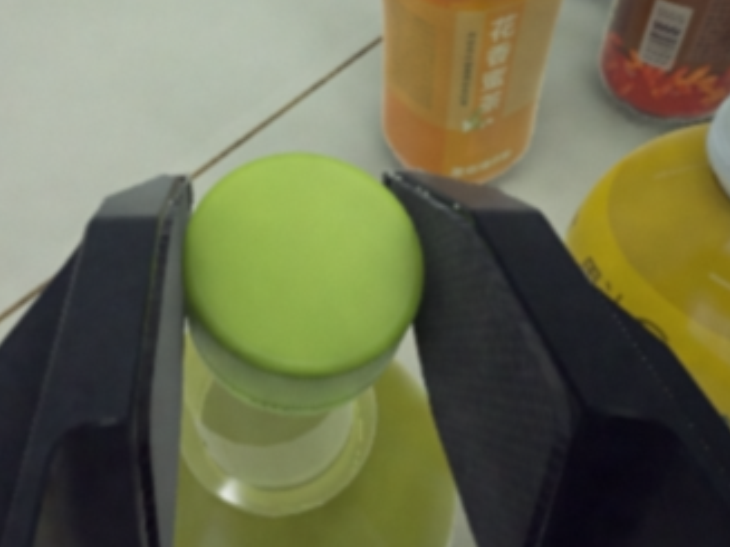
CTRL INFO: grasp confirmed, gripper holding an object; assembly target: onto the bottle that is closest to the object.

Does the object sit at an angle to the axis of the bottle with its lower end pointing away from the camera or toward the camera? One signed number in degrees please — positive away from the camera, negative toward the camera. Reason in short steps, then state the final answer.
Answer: If it were straight, the object would be seen about 30° from end-on
It's seen about 20° from end-on
Its top leans 30 - 20 = 10° toward the camera, so its lower end points away from the camera
=> 10
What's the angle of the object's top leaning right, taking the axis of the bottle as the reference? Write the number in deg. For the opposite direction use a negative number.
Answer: 7
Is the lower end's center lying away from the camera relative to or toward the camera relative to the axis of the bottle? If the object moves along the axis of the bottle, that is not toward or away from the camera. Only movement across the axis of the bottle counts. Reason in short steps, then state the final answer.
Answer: Lower end at [292, 305], bottle at [262, 358]
Gap along the axis ≈ 5.6 mm
Pushed straight on, it lands at [295, 324]
Its miss has a component of 25.4 px away from the camera
Scale that way ≈ 6.52 px/mm
Offset = 25.4 / 6.52 = 3.9 mm
=> away
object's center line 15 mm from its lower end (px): [300, 262]
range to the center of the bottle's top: 10.7 cm
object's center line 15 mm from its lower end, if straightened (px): [281, 244]
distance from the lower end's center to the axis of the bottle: 6.9 mm
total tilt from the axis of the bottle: 13°
